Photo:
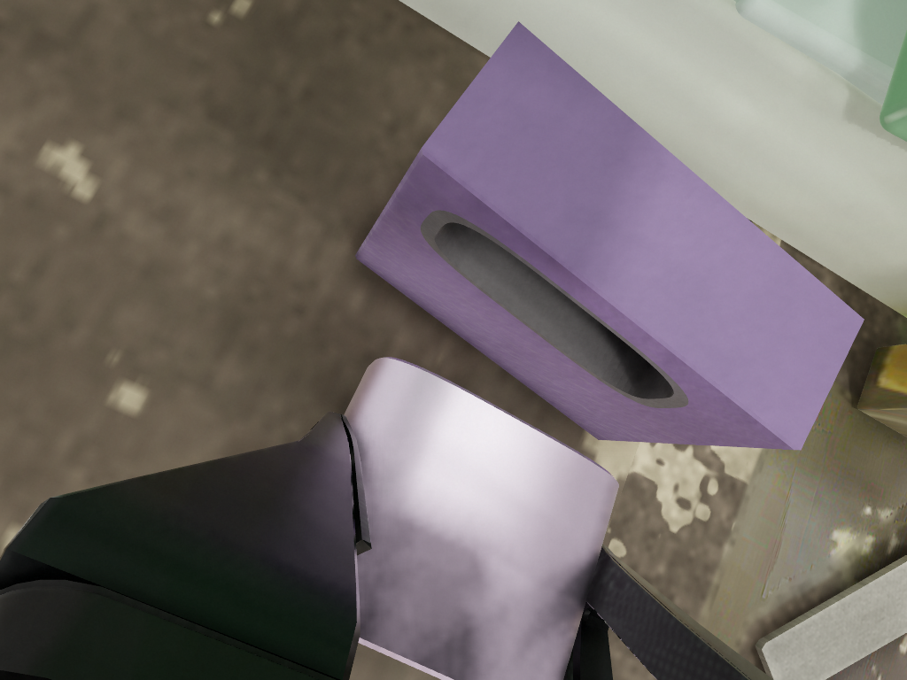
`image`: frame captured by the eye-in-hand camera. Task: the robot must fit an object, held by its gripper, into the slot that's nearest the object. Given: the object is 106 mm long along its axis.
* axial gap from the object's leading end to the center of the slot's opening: 24 mm
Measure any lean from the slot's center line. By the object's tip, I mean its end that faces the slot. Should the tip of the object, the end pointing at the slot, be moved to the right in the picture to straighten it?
Yes
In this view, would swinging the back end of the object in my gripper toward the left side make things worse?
No
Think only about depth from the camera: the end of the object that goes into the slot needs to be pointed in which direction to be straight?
Toward the camera
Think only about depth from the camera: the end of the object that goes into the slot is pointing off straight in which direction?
Away from the camera
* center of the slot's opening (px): (552, 316)
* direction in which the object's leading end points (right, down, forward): [0.37, -0.83, 0.42]
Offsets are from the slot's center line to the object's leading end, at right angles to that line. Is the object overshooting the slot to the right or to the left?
right
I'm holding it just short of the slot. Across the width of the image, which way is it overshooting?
To the right.
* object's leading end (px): (496, 422)
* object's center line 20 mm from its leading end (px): (458, 519)
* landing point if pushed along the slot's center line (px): (558, 324)
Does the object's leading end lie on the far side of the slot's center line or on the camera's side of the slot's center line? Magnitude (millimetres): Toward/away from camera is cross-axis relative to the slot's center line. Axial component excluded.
far side, 2 mm
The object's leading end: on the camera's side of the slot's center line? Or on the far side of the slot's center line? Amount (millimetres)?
far side, 2 mm
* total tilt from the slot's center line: 14 deg
